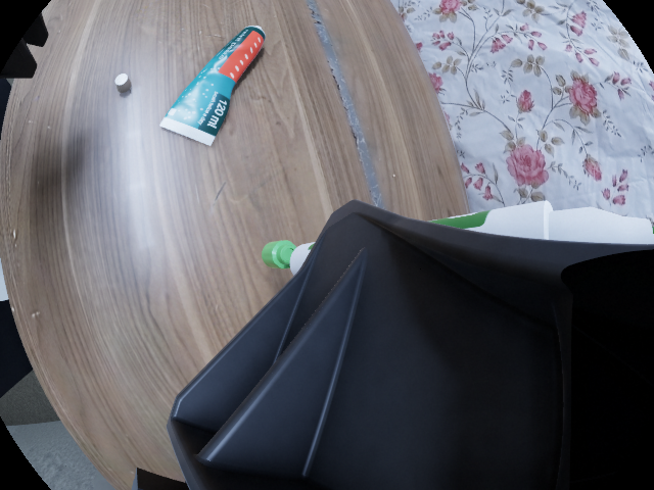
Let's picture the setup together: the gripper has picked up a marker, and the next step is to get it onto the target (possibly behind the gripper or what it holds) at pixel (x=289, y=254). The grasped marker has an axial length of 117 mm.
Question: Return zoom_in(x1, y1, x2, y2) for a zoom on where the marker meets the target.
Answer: zoom_in(240, 220, 350, 330)
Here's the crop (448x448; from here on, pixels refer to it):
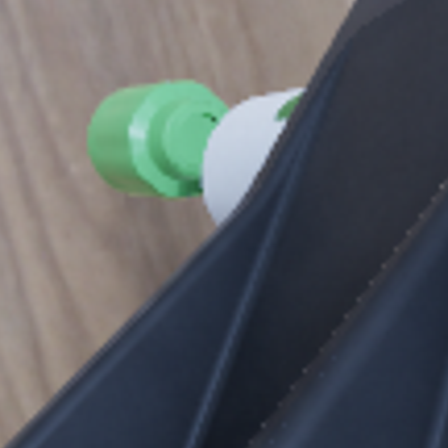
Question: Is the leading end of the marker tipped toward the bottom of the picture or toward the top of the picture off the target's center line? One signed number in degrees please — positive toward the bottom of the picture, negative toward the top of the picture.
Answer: +2
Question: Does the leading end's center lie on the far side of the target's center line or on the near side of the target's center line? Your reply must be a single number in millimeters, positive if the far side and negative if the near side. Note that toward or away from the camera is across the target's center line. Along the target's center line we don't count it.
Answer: -3.8
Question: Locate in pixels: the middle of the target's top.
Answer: (200, 139)
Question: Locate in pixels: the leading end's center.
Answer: (273, 175)
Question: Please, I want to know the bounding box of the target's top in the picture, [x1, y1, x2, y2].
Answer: [164, 99, 236, 178]
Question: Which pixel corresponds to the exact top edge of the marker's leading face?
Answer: (272, 95)
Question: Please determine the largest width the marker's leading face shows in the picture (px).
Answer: 160
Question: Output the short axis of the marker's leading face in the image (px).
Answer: 142
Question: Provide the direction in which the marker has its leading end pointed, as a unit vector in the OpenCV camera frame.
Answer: [-0.51, 0.07, 0.85]
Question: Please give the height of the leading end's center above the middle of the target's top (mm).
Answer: 30.6
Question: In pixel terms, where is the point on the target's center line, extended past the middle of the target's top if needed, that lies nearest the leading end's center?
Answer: (304, 135)
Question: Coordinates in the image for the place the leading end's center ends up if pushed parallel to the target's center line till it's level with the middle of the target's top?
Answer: (174, 171)
